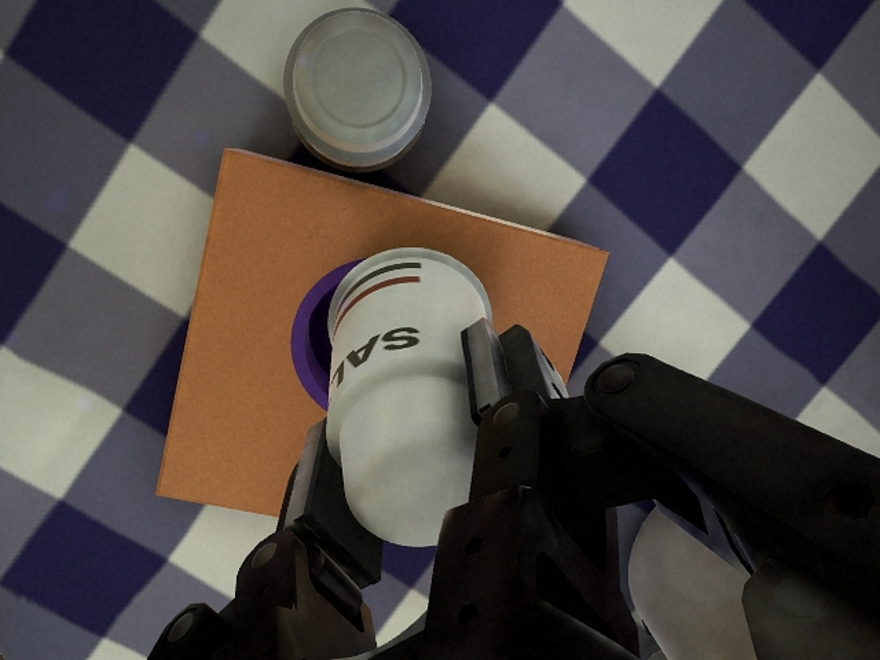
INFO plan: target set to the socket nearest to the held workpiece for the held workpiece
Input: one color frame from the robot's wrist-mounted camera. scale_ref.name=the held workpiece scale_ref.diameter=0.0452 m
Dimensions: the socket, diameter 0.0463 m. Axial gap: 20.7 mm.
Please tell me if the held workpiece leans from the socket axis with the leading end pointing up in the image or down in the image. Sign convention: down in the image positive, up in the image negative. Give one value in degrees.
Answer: -15

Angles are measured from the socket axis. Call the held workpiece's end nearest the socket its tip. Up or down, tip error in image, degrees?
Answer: Up 15°

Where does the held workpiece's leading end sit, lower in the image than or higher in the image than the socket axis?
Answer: Higher

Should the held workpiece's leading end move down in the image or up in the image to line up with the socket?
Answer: Down

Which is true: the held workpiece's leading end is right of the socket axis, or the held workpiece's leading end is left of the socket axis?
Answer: Right

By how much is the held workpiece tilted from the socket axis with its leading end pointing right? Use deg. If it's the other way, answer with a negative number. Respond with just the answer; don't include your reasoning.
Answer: 3

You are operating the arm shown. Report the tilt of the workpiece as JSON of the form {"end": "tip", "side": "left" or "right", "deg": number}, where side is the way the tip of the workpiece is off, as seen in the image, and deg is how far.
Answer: {"end": "tip", "side": "right", "deg": 3}
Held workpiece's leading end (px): (410, 321)
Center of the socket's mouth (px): (380, 344)
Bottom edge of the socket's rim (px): (382, 415)
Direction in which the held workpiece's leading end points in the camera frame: [-0.07, -0.49, 0.87]
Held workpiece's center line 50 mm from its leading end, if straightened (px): (428, 376)
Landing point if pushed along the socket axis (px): (405, 305)
